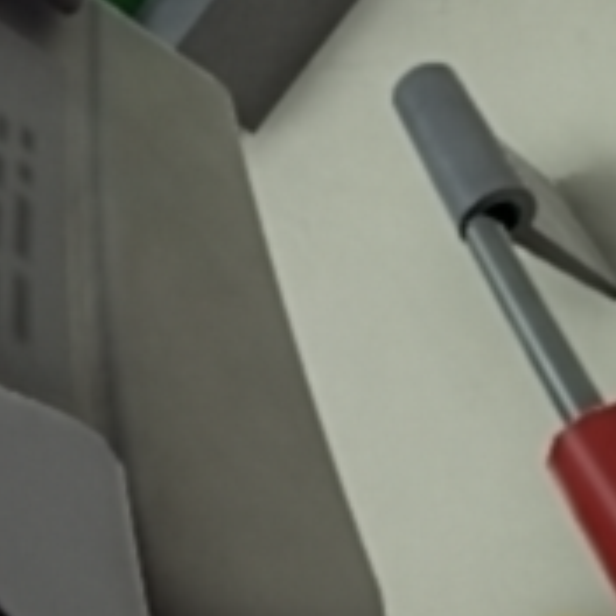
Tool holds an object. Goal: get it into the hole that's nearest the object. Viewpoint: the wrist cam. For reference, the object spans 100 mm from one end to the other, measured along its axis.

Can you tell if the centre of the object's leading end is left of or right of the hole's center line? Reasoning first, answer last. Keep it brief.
Leading end at (477, 223), hole at (498, 219)
Gap along the axis ≈ 0.3 mm
Pushed straight in, it lands at (476, 222)
Its miss has a component of 20.2 px left
Scale that way ≈ 5.21 px/mm
Offset = 20.2 / 5.21 = 3.9 mm
Final answer: Left
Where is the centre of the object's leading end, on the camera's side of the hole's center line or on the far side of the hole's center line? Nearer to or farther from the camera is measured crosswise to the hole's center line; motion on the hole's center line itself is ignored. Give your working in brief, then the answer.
Leading end at (477, 223), hole at (498, 219)
Gap along the axis ≈ 0.3 mm
Pushed straight in, it lands at (476, 222)
Its miss has a component of 8.6 px towards the camera
Scale that way ≈ 3.39 px/mm
Offset = 8.6 / 3.39 = 2.5 mm
Final answer: Camera's side
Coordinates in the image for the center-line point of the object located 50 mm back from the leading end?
(595, 431)
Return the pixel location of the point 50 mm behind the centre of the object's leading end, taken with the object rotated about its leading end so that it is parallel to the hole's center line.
(594, 432)
